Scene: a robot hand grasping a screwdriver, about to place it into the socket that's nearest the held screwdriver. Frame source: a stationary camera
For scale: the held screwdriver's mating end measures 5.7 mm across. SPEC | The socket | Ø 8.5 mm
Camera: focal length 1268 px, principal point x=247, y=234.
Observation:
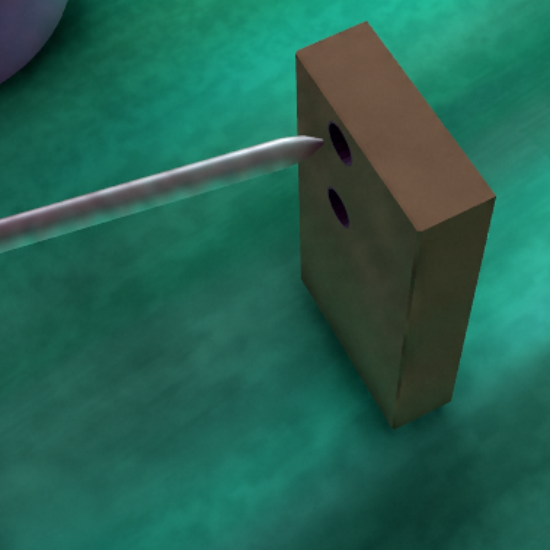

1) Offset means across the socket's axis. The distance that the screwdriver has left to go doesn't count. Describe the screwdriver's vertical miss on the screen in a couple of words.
Too far up

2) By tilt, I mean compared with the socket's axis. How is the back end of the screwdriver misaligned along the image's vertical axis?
Tilted up

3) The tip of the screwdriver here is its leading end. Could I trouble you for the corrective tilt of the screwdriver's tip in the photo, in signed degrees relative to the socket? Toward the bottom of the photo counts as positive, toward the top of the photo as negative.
-8°

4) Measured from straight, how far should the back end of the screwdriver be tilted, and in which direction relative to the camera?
4°, away from the camera

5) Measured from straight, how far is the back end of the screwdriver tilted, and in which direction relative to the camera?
4°, toward the camera

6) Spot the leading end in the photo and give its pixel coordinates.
x=322, y=141

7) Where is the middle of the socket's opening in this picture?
x=340, y=143

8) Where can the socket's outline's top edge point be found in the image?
x=330, y=122

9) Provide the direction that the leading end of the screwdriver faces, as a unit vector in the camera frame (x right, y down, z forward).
[0.92, -0.28, 0.27]

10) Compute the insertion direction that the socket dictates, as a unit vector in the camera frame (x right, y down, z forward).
[0.89, -0.41, 0.20]

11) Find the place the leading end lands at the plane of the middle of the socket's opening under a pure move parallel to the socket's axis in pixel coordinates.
x=335, y=136

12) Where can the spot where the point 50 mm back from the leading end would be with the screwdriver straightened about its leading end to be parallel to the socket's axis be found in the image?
x=82, y=249
